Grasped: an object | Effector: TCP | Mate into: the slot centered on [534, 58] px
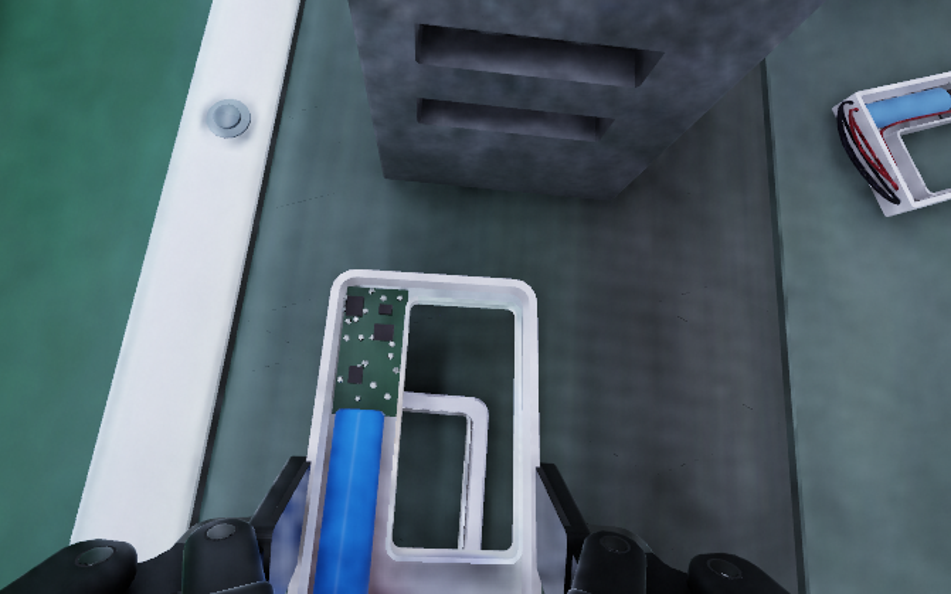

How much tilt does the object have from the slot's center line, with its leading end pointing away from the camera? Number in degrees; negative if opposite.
4
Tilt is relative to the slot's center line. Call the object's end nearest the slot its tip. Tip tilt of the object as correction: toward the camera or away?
As correction, the tip should be tilted 4° toward the camera.
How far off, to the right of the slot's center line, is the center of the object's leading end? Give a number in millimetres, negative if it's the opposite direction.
-25.1
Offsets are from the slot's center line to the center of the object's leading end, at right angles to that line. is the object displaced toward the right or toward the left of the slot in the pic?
toward the left
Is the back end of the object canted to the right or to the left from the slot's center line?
right
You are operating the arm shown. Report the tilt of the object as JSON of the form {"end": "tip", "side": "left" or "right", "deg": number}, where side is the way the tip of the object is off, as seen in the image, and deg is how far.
{"end": "tip", "side": "left", "deg": 2}
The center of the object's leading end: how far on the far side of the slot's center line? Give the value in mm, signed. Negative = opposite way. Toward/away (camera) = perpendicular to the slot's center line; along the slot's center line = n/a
31.3
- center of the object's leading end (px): [436, 278]
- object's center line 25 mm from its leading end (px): [431, 358]
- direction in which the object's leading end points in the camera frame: [0.04, -0.95, 0.32]
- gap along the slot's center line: 59.7 mm
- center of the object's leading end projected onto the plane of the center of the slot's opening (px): [450, 111]
